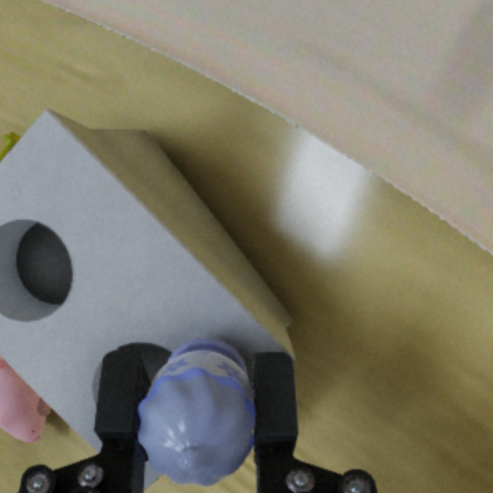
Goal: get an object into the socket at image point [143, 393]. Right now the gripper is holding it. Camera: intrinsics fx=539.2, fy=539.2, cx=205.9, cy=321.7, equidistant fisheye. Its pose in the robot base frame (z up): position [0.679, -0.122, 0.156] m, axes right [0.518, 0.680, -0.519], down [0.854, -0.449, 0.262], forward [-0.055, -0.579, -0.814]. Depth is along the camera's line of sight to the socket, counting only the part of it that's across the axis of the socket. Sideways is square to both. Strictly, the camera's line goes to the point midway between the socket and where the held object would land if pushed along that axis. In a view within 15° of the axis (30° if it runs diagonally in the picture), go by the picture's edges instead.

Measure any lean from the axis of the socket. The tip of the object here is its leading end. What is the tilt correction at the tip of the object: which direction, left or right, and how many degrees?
Right, 2°
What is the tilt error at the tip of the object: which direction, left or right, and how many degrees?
Left, 2°
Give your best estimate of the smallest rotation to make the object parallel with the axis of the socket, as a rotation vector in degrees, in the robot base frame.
[-2, -3, 2]
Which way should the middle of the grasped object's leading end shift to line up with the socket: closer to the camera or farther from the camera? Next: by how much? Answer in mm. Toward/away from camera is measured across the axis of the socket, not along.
11.6 mm farther
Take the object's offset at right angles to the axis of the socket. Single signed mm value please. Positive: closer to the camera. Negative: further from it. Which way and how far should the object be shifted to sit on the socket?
-11.6
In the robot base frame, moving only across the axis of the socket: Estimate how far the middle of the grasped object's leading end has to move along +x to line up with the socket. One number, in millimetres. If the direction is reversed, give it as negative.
-3.8
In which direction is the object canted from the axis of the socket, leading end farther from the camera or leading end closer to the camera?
closer
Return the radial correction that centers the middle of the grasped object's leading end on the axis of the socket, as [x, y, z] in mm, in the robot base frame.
[-3.8, -14.9, 7.9]
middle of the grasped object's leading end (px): [206, 376]
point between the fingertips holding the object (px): [199, 383]
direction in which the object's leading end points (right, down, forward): [0.07, -0.27, 0.96]
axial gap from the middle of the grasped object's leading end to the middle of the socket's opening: 2.9 mm
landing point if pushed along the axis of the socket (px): [207, 372]
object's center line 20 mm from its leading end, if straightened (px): [199, 405]
